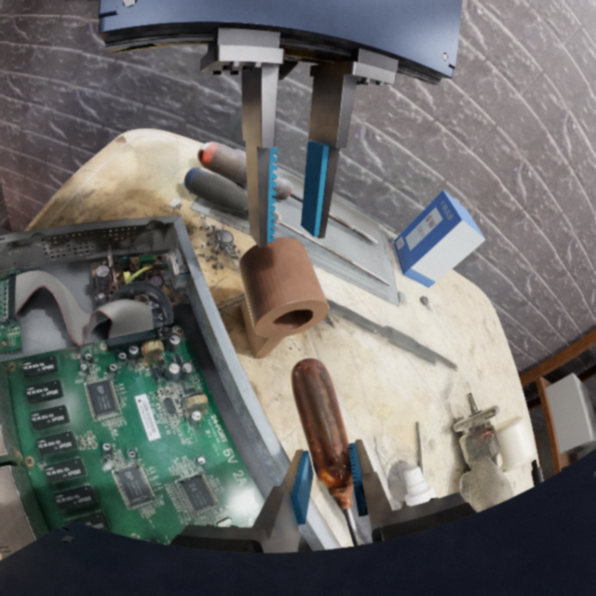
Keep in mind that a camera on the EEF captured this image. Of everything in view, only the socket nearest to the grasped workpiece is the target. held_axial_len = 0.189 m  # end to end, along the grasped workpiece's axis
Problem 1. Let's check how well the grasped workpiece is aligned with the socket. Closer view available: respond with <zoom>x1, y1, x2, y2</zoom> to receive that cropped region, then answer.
<zoom>190, 260, 440, 510</zoom>
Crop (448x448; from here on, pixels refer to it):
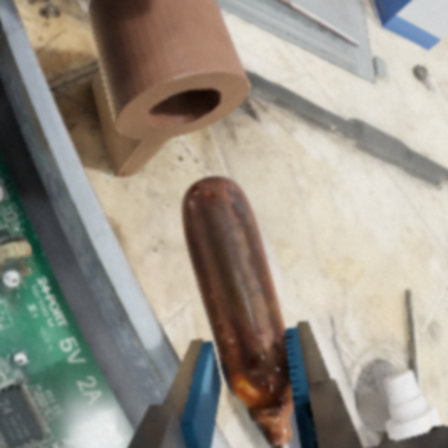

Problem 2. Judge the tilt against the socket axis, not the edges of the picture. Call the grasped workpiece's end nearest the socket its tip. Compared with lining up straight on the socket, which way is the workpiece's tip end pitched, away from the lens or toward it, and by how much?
Away from the lens, 12°

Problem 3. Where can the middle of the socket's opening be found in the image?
(183, 109)

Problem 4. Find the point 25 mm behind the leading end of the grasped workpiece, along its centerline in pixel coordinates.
(224, 247)

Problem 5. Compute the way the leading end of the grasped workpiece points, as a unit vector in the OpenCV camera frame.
[-0.22, -0.74, 0.64]

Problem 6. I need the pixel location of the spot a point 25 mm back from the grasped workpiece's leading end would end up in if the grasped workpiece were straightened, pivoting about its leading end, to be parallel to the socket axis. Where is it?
(229, 249)

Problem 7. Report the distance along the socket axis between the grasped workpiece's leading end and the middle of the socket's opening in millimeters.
27.2 mm

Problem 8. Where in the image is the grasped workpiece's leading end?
(207, 182)

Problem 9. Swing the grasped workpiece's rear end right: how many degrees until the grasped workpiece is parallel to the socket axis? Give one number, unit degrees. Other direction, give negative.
3

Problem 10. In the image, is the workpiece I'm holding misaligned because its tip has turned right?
Yes

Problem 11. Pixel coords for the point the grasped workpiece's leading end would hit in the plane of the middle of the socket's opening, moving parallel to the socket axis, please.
(184, 114)

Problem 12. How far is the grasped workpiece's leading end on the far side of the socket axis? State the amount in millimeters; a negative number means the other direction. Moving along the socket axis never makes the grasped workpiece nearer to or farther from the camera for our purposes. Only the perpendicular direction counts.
5.2

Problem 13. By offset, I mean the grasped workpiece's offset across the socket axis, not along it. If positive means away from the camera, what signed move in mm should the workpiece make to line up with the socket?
-5.2 mm
